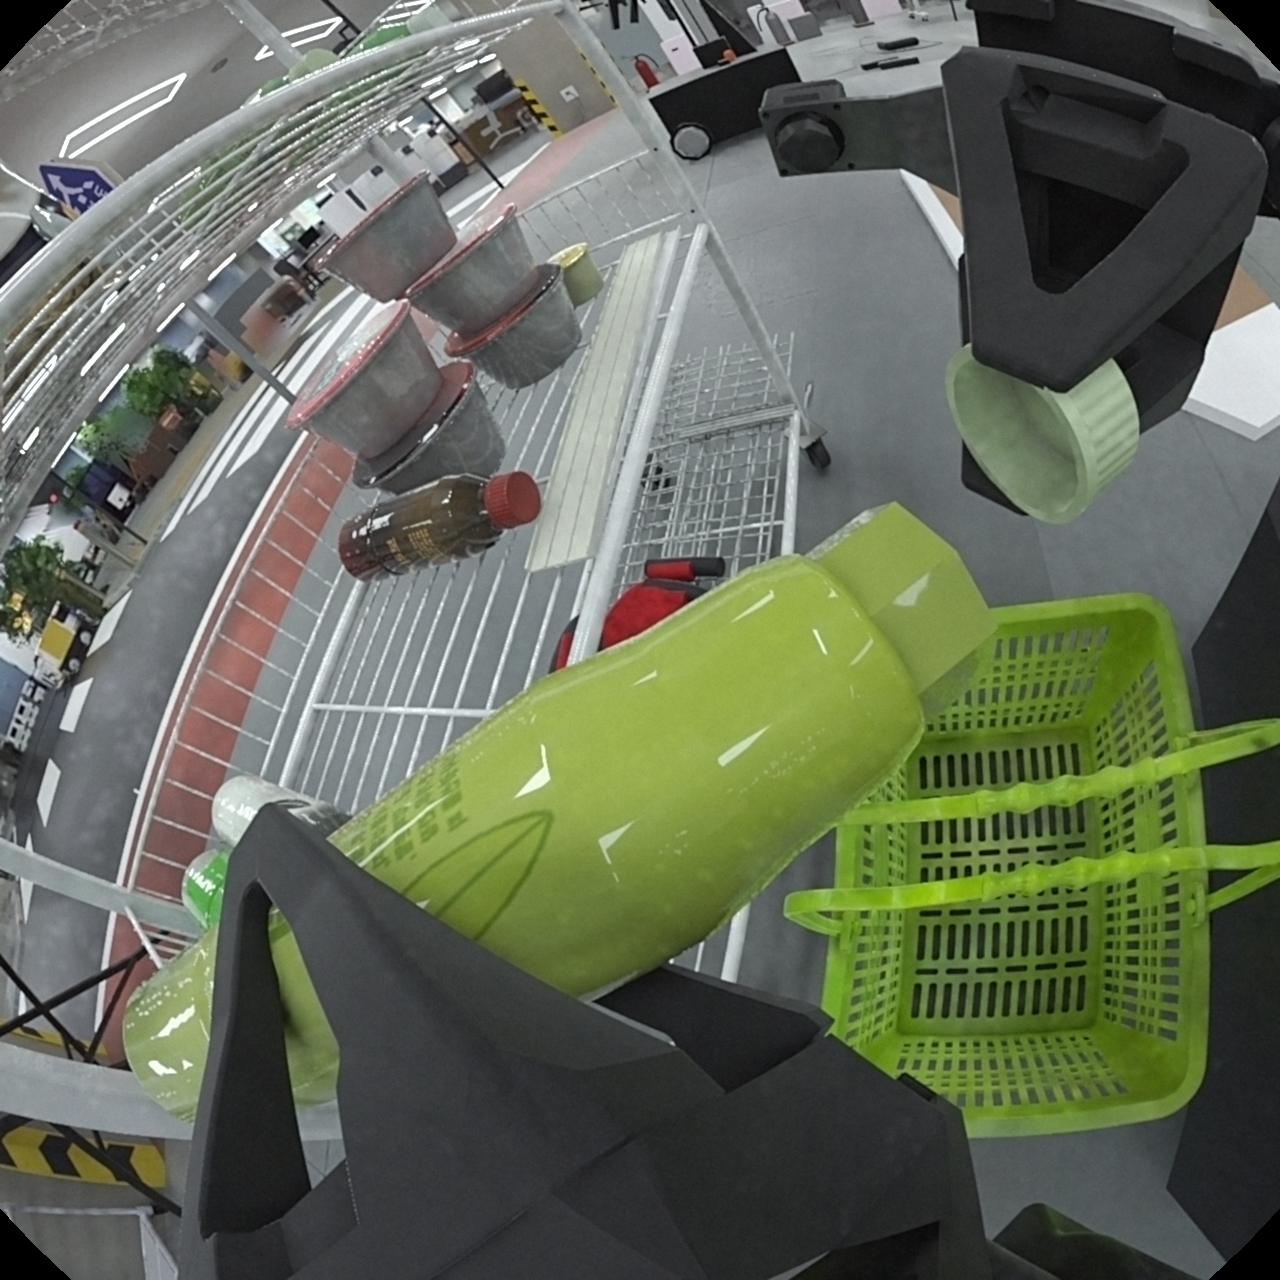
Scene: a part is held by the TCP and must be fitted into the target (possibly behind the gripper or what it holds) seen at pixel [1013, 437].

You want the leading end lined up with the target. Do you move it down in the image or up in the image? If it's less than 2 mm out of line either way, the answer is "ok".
Up
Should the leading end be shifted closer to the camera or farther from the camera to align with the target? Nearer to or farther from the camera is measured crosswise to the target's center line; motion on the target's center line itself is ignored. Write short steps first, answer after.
Leading end at (930, 586), target at (1013, 437)
Gap along the axis ≈ 30.3 mm
Pushed straight in, it lands at (1079, 469)
Its miss has a component of 34.9 px closer to the camera
Scale that way ≈ 3.31 px/mm
Offset = 34.9 / 3.31 = 10.5 mm
So: Farther
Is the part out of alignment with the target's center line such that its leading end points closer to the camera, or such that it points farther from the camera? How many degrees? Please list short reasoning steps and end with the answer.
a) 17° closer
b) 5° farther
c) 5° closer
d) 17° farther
If it were straight, the part would be seen about 74° from end-on
It's seen about 69° from end-on
Its tail end leans 74 - 69 = 5° closer to the camera, so its leading end points farther from the camera
So: b
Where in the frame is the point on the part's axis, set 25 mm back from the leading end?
(779, 701)
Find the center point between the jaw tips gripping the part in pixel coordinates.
(346, 867)
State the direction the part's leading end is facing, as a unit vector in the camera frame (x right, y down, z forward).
[0.81, -0.59, -0.09]
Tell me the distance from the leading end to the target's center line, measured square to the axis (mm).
14.5
